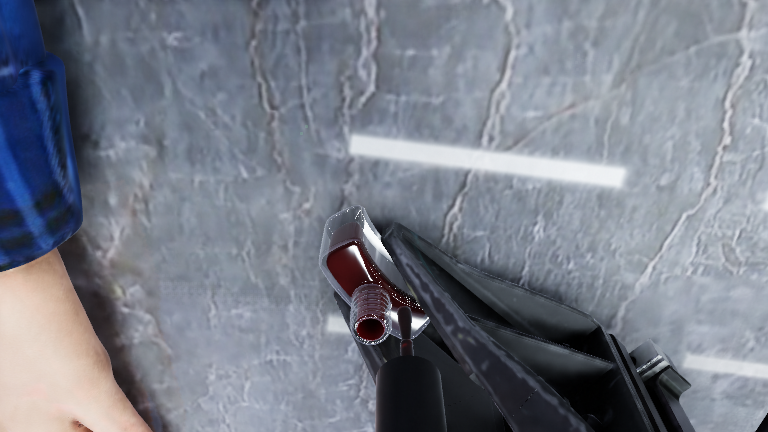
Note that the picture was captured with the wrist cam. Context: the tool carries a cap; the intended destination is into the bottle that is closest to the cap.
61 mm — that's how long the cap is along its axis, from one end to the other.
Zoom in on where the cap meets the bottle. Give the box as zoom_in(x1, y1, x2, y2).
zoom_in(340, 220, 500, 380)
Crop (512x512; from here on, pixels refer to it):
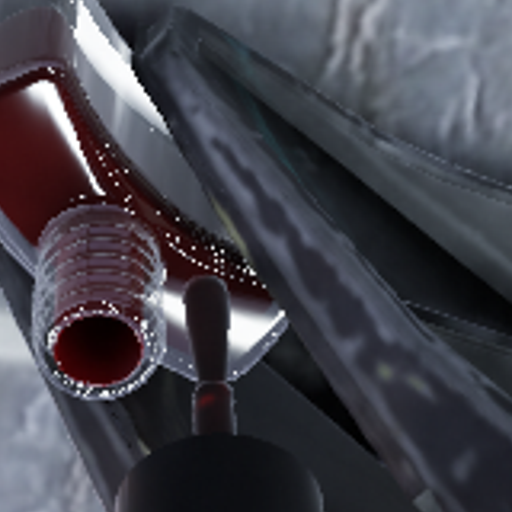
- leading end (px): [205, 287]
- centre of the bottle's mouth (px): [97, 351]
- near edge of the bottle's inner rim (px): [97, 316]
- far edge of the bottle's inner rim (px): [97, 384]
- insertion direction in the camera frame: [0.02, -0.46, 0.89]
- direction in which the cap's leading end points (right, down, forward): [0.00, -0.50, 0.87]
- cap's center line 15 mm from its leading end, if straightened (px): [208, 405]
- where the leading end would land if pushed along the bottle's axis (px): [205, 281]
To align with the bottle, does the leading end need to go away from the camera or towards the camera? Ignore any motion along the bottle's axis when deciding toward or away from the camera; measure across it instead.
away
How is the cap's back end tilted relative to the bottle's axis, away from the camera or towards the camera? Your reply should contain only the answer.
away
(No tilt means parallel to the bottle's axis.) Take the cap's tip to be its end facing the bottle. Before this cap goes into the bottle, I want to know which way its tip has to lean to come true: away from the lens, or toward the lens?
Away from the lens
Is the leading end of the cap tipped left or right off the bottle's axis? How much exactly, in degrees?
1 degree left
